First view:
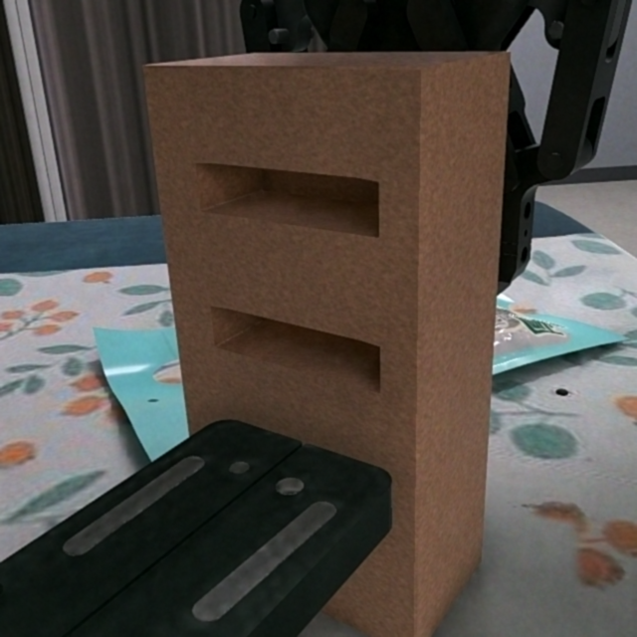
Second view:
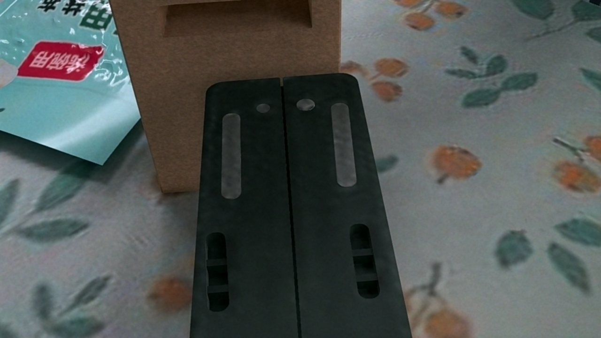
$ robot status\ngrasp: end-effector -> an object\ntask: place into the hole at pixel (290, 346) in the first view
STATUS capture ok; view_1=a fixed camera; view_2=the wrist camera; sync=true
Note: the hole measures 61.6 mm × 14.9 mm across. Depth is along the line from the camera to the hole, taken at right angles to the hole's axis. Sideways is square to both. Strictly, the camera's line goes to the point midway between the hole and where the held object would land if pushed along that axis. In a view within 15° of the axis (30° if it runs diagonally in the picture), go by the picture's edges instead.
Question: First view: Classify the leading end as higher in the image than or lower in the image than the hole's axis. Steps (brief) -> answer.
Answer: Leading end at (306, 463), hole at (290, 346)
Gap along the axis ≈ 17.2 mm
Pushed straight in, it lands at (339, 434)
Its miss has a component of 100.8 px down in the image
Scale that way ≈ 3.38 px/mm
Offset = 100.8 / 3.38 = 29.8 mm
Answer: lower
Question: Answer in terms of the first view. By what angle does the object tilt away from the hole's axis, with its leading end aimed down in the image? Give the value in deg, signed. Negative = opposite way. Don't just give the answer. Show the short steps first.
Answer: Leading end at (306, 463)
50 mm back along its center line: (180, 570)
If it were straight, that would be at (180, 569)
The difference has a component of 0.2 px down in the image
At about 4.42 px/mm, that's 0.2 / 4.42 = 0.0 mm
Its back end leans asin(0.0 / 50) = 0° that way
Answer: 0
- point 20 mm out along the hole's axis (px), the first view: (247, 373)
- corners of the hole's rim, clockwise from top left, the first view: (210, 304), (380, 345), (380, 393), (214, 347)
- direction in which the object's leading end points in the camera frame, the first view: [0.57, -0.34, 0.75]
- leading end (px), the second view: (282, 90)
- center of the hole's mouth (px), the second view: (235, 17)
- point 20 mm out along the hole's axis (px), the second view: (235, 45)
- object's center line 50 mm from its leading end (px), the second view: (288, 177)
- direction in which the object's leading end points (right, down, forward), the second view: [-0.07, -0.71, 0.70]
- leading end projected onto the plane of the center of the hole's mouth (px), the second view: (280, 65)
